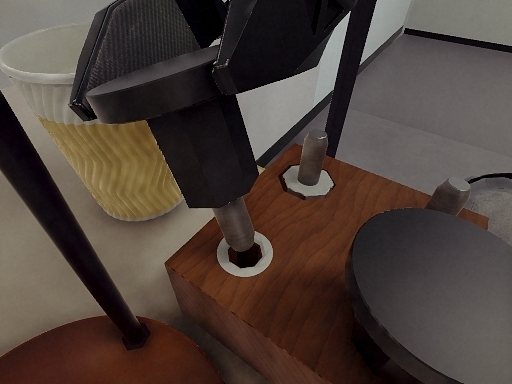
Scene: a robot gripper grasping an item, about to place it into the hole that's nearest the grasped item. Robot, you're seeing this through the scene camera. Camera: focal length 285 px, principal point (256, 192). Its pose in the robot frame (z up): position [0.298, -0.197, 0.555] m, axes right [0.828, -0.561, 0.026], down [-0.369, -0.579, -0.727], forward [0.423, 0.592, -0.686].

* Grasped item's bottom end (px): (243, 244)
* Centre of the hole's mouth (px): (244, 251)
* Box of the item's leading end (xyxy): [231, 235, 255, 253]
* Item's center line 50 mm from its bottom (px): (186, 98)
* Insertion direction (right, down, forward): [-0.03, 0.73, 0.69]
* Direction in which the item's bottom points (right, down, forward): [0.26, 0.81, 0.52]
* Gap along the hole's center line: 7 mm
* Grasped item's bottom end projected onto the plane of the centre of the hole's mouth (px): (243, 255)
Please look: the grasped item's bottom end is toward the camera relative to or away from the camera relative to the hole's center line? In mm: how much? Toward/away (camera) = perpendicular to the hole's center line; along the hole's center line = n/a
Toward, 2 mm
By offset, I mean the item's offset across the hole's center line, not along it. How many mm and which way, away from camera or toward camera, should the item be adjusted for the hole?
2 mm away from the camera.
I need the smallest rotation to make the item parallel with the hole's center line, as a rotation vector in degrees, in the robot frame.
[18, 8, 0]
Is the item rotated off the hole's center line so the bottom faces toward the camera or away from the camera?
Toward
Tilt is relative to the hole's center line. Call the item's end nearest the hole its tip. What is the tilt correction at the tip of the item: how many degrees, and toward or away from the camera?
11.1° away from the camera
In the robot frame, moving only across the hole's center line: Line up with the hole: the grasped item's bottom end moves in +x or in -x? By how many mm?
+x, 1 mm
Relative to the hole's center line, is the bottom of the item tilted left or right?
Right
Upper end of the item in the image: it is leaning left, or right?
left
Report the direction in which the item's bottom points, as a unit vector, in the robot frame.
[0.14, -0.30, -0.94]
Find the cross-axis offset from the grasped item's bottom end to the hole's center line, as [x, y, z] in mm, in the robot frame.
[1.4, 1.2, 0.0]
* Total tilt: 19.4°
